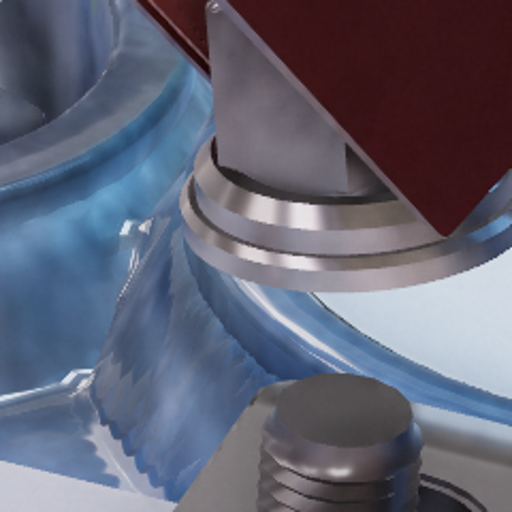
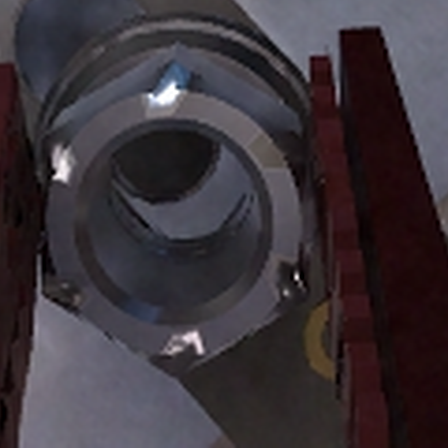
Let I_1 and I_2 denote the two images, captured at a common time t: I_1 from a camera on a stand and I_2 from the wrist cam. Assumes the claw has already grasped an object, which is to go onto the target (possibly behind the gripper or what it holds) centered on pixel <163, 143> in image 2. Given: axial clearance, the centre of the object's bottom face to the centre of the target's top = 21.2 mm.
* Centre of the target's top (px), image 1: [343, 409]
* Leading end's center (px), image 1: [360, 211]
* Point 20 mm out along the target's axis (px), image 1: [357, 222]
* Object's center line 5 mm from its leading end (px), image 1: [356, 161]
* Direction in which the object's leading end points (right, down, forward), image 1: [0.11, 0.90, 0.42]
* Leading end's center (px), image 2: [181, 164]
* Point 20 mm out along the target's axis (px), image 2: [179, 163]
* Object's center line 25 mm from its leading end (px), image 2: [172, 221]
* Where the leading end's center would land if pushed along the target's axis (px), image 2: [164, 142]
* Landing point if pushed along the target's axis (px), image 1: [345, 410]

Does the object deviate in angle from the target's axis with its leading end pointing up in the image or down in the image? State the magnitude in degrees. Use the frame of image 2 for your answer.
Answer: Up, 4°

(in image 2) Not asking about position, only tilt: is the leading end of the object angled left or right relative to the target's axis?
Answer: Right

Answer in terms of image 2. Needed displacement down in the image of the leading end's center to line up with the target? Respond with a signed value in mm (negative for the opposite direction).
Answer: 0.1
